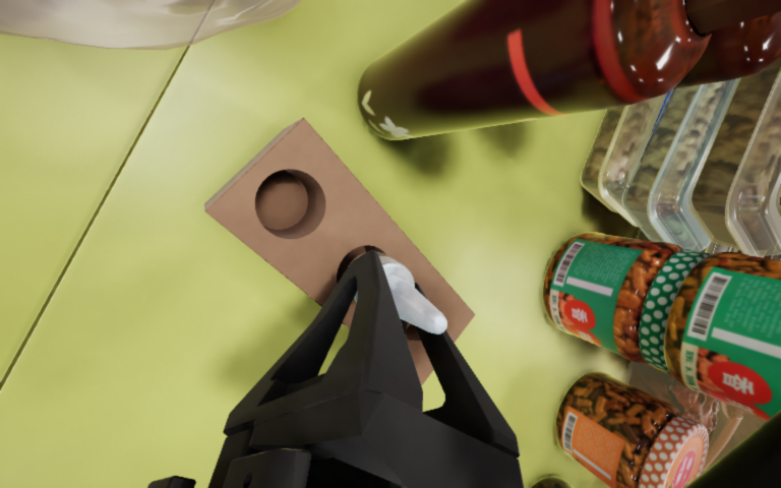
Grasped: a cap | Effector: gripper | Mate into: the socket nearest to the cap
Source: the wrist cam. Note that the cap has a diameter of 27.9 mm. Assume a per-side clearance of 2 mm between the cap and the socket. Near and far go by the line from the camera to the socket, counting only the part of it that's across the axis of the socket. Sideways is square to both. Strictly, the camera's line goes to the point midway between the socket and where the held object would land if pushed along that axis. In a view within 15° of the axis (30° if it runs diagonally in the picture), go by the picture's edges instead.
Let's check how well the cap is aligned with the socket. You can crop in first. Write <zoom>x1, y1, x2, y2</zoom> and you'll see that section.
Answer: <zoom>250, 210, 440, 400</zoom>
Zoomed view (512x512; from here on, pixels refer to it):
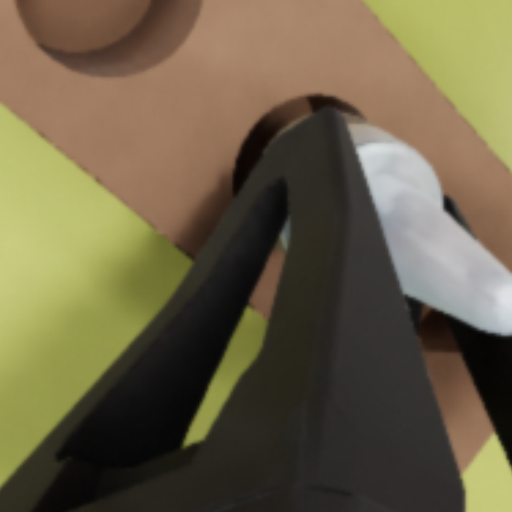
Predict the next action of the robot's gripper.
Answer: Move the cap 3.2 mm to the far side. Then push it straight in.
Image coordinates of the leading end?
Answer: (322, 184)
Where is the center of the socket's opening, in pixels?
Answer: (309, 174)
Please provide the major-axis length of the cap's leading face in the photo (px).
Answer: 153
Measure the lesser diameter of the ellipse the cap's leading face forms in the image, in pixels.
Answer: 130
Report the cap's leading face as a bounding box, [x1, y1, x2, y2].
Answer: [250, 110, 388, 256]
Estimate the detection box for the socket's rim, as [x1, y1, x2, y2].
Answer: [232, 94, 380, 252]
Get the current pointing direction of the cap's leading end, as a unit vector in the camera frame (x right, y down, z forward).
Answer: [-0.47, -0.20, 0.86]
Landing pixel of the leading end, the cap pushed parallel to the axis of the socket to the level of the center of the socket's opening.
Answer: (296, 168)
